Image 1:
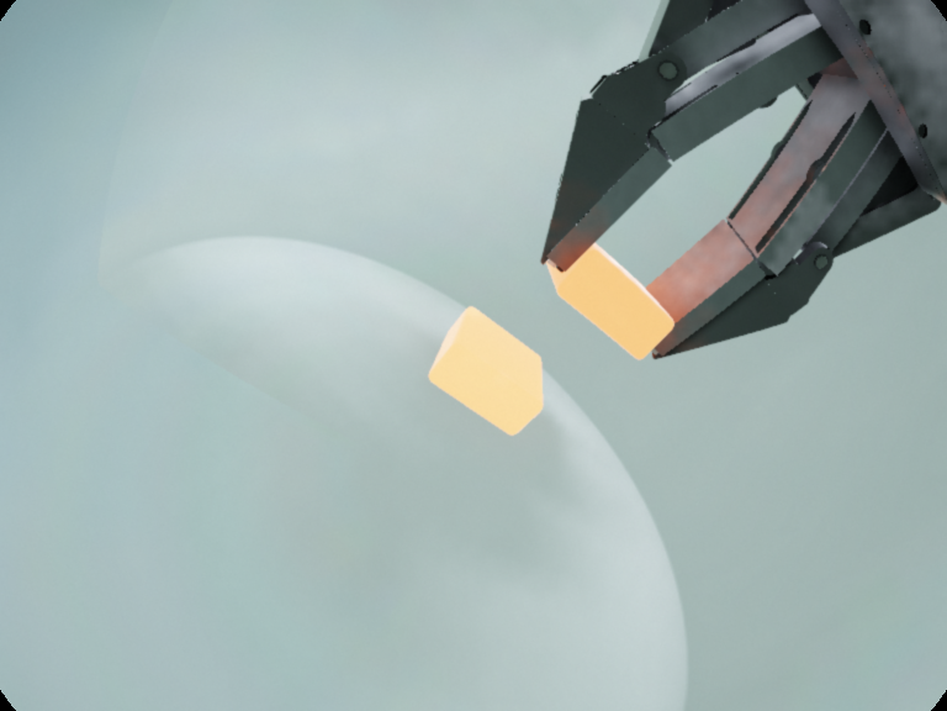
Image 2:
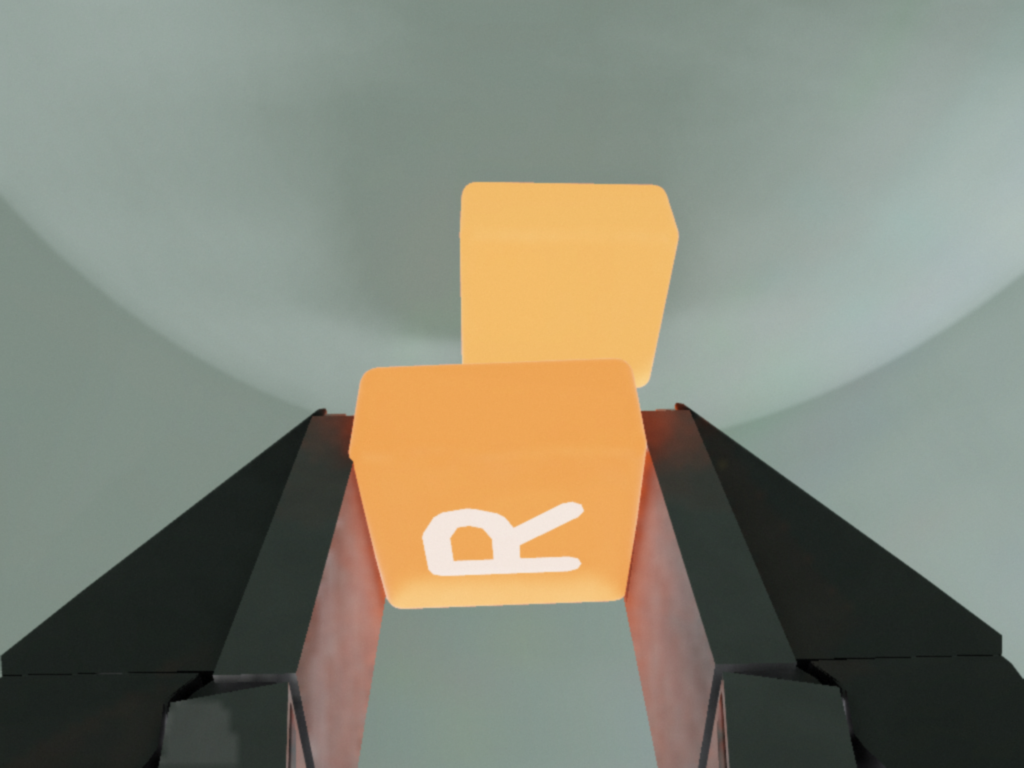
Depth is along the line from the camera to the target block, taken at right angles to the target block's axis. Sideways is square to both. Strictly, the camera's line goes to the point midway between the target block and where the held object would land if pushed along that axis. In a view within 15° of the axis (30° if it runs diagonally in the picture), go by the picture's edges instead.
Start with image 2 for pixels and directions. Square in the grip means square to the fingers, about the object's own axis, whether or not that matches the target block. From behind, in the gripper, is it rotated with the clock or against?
against

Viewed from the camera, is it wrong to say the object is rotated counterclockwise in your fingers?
No

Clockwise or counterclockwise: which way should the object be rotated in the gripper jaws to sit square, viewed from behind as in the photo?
Clockwise

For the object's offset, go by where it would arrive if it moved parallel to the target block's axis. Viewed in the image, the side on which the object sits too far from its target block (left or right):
Left

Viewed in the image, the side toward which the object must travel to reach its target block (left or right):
Right

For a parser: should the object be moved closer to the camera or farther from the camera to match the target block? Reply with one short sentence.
It should be moved farther from the camera.

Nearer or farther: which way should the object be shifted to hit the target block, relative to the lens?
Farther

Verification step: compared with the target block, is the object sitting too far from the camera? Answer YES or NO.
NO

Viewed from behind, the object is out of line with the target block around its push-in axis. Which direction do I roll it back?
Clockwise
